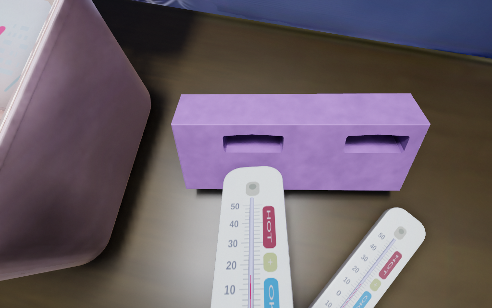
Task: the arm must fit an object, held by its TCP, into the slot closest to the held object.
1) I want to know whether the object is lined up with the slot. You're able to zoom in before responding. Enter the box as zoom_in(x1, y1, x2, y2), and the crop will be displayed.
zoom_in(100, 68, 340, 308)
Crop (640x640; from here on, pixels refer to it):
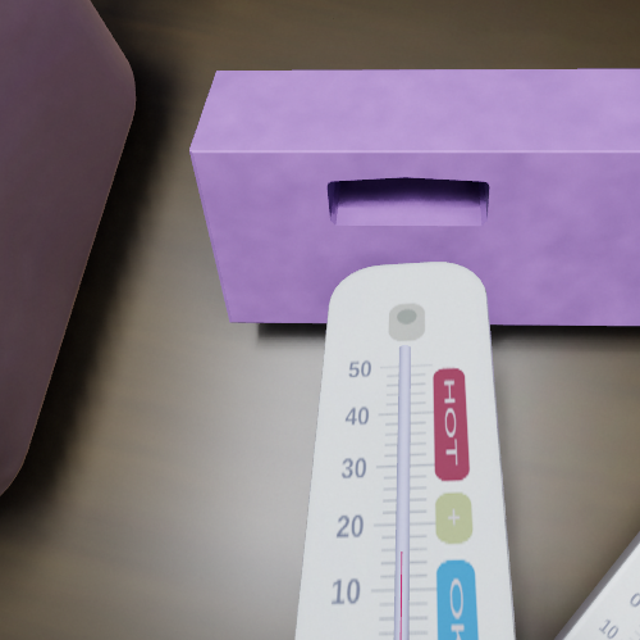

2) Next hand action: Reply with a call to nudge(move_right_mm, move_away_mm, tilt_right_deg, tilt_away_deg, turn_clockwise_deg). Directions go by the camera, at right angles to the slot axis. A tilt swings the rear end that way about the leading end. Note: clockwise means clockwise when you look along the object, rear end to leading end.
nudge(-0.6, -0.4, -1, 0, 5)
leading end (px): [409, 276]
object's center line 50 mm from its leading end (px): [407, 500]
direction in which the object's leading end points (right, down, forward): [0.02, -0.68, 0.73]
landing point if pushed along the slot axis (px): [411, 203]
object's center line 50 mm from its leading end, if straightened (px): [404, 500]
